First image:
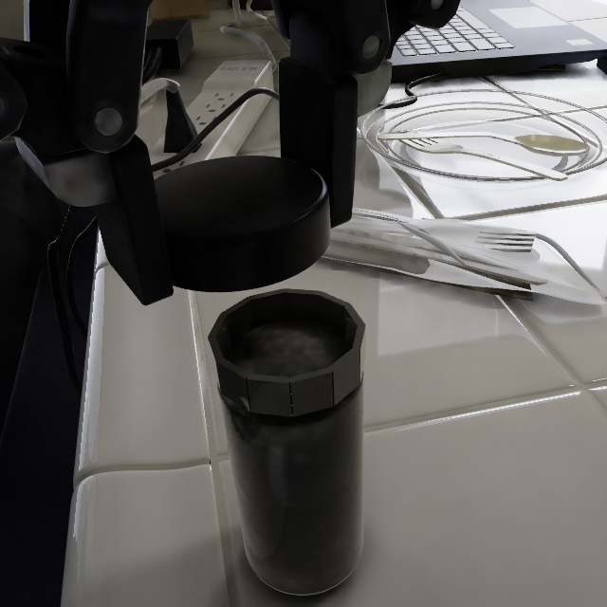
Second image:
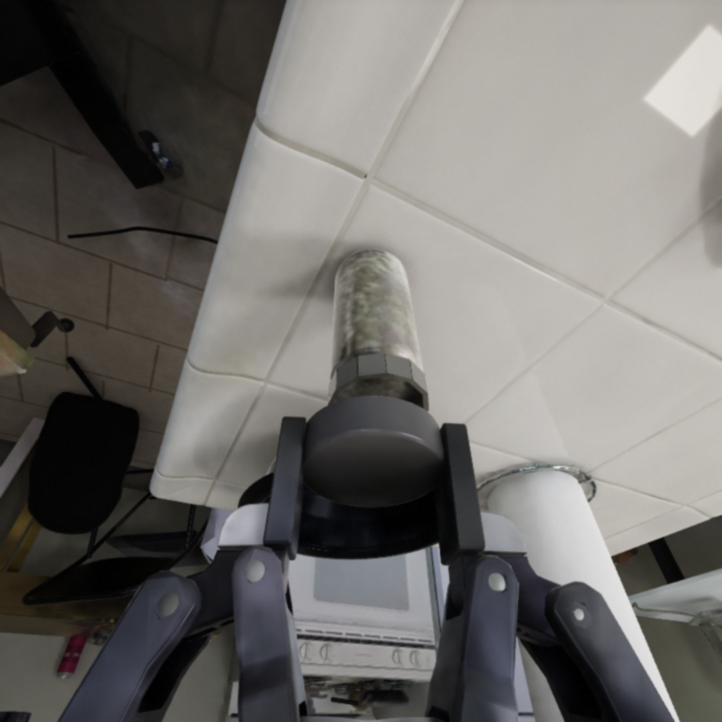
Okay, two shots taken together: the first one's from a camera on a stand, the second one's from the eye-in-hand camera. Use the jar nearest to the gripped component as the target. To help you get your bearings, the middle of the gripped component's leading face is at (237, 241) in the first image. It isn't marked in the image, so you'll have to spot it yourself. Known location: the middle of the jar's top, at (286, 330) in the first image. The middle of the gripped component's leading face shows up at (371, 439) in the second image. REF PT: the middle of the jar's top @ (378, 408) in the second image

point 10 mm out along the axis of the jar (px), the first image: (283, 297)
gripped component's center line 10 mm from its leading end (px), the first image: (231, 203)
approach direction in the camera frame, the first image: [0.05, 0.82, 0.57]
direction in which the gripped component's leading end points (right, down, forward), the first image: [0.07, 0.82, 0.57]
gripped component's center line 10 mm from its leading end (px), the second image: (372, 466)
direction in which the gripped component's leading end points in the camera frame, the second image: [0.00, -0.71, 0.71]
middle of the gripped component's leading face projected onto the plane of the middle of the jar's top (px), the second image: (369, 388)
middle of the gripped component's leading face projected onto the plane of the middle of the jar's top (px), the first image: (246, 315)
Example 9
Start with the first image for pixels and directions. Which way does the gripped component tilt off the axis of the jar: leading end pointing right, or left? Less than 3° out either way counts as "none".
none
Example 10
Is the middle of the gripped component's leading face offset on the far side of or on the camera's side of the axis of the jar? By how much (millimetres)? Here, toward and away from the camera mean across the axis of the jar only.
far side, 8.0 mm
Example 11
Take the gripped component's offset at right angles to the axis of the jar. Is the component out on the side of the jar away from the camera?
Yes
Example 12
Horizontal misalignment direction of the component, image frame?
left
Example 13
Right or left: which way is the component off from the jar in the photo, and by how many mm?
Left, 9.9 mm
